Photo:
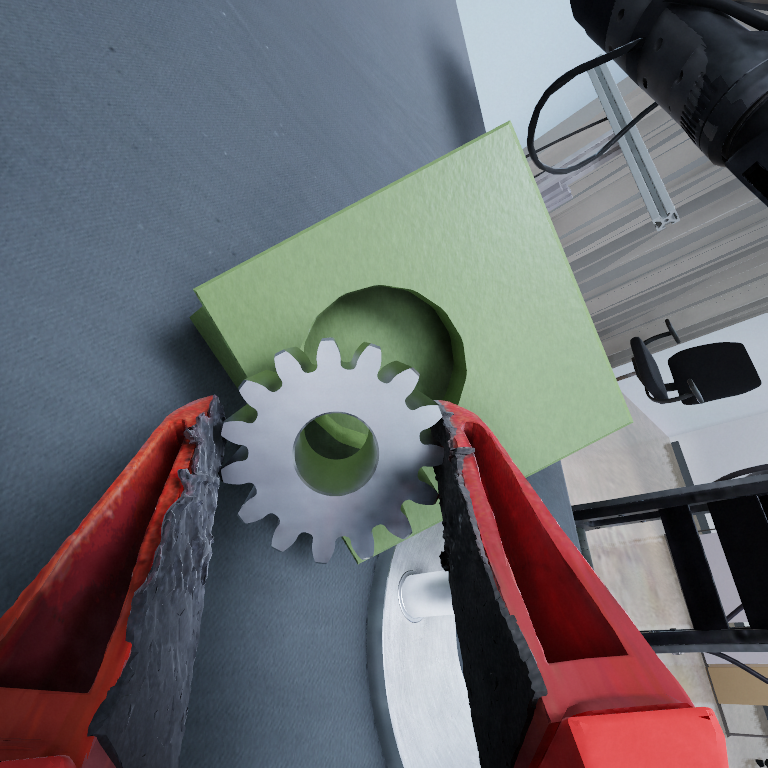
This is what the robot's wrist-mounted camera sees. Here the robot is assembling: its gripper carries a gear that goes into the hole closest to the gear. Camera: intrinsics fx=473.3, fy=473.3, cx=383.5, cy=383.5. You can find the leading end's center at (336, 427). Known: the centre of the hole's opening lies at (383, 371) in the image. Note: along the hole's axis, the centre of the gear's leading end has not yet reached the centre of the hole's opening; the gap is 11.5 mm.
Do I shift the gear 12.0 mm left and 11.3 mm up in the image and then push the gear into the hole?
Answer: Not yet. That move goes the wrong way. Swing the gear's tail end 6° down in the image, pivoting on its leading end. Shift the gear 12.0 mm right and 11.3 mm up in the image. Then guide it straight in.
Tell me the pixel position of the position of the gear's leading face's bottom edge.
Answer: (338, 514)
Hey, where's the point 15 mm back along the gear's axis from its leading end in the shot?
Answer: (336, 441)
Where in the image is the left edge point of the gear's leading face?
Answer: (244, 430)
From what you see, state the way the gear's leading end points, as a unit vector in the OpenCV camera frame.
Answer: [-0.09, -0.10, 0.99]
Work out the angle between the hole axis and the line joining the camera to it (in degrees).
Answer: 11
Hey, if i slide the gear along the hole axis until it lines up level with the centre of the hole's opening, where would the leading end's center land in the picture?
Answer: (337, 415)
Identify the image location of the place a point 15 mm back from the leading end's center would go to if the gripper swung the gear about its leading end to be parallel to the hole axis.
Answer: (335, 448)
